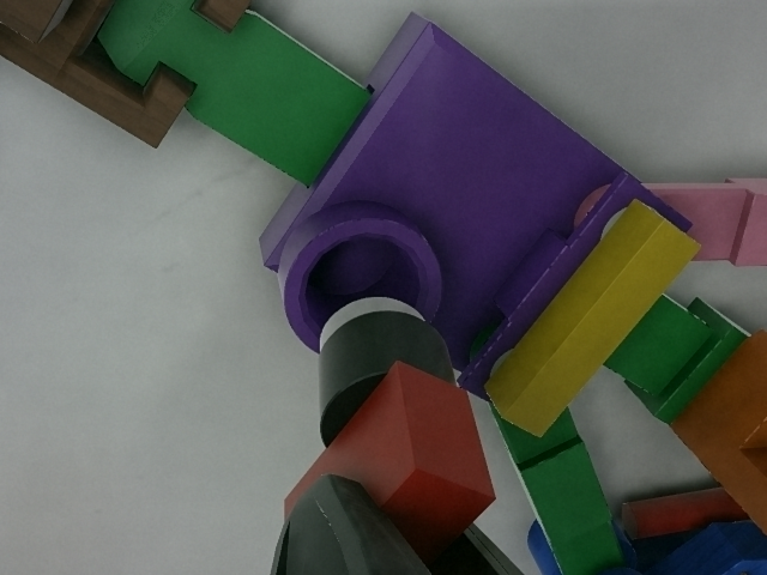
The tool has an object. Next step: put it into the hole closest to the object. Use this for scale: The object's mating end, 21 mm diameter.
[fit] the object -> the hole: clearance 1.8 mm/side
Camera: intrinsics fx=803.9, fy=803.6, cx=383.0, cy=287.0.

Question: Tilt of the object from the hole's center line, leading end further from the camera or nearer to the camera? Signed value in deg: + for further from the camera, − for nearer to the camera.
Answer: -6
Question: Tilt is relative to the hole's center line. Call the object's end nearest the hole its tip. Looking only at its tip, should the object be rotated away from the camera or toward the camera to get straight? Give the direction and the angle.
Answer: Away from the camera, 6°
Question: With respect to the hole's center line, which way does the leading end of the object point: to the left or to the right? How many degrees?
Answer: Right, 9°
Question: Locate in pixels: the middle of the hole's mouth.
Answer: (364, 294)
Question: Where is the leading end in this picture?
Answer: (374, 336)
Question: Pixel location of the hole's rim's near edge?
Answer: (342, 240)
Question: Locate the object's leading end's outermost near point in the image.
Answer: (356, 296)
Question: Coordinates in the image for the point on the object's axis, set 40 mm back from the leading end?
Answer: (397, 498)
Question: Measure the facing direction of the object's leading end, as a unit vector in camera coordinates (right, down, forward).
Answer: [-0.10, -0.57, 0.82]
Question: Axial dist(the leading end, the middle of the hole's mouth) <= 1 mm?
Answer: No
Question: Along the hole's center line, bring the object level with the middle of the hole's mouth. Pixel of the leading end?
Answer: (358, 298)
